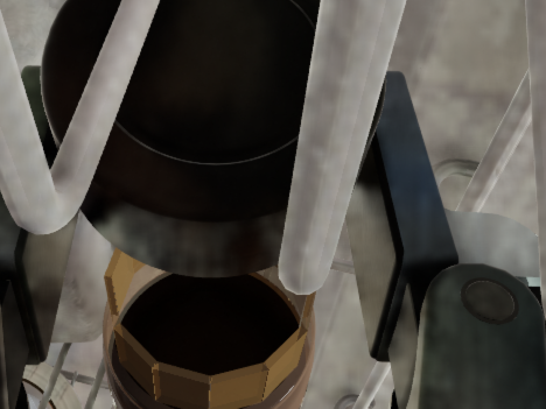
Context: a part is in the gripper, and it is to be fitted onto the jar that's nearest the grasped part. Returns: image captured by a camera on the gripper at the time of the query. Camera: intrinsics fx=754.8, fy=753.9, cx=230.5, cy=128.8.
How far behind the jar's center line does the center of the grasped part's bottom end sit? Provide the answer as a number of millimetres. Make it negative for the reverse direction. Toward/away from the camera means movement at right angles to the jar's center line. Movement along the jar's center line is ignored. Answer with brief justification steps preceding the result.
Lower end at (213, 133), jar at (211, 278)
Gap along the axis ≈ 36.6 mm
Pushed straight on, it lands at (209, 255)
Its miss has a component of 22.9 px away from the viewer
Scale that way ≈ 4.89 px/mm
Offset = 22.9 / 4.89 = 4.7 mm
Answer: +4.7
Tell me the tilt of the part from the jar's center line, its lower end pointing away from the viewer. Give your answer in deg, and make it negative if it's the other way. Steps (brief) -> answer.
If it were straight, the part would be seen about 38° from end-on
It's seen about 30° from end-on
Its back end leans 38 - 30 = 8° toward the viewer, so its lower end points away from the viewer
Answer: +8
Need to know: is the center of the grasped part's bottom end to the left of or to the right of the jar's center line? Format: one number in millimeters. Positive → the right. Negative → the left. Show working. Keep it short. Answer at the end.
Lower end at (213, 133), jar at (211, 278)
Gap along the axis ≈ 36.6 mm
Pushed straight on, it lands at (209, 255)
Its miss has a component of 2.1 px to the left
Scale that way ≈ 5.47 px/mm
Offset = 2.1 / 5.47 = 0.4 mm
Answer: -0.4
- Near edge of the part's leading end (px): (208, 278)
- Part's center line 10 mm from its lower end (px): (215, 96)
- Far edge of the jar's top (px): (214, 189)
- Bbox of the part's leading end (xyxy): [62, 14, 361, 278]
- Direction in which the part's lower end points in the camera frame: [-0.04, 0.51, 0.86]
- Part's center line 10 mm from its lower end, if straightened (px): (214, 88)
